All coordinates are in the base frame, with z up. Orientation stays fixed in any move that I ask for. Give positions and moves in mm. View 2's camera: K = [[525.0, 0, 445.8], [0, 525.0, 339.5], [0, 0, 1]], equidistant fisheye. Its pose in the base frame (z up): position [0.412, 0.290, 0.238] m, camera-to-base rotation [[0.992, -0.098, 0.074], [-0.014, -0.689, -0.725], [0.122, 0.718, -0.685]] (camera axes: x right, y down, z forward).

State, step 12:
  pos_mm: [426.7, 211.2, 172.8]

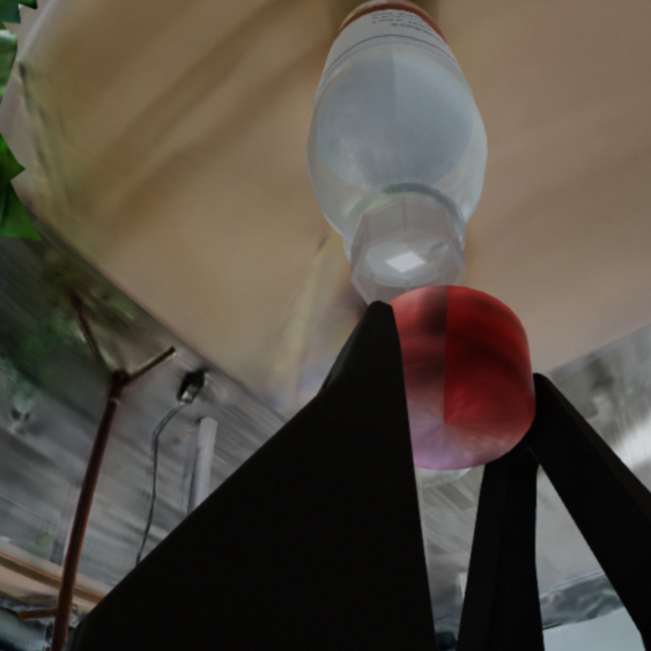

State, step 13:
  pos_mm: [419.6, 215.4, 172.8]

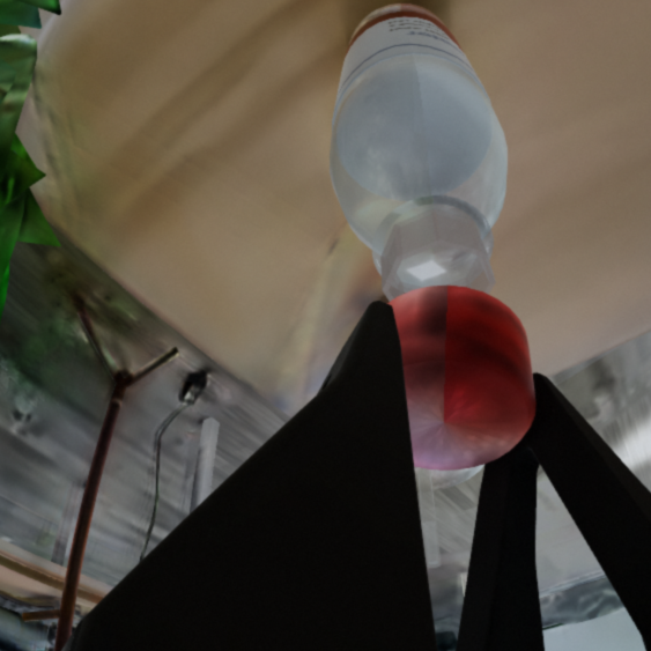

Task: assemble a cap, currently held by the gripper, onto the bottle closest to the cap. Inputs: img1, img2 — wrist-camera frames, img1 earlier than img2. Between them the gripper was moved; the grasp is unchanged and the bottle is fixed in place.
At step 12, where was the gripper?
[426.7, 211.2, 172.8]
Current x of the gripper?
419.6 mm
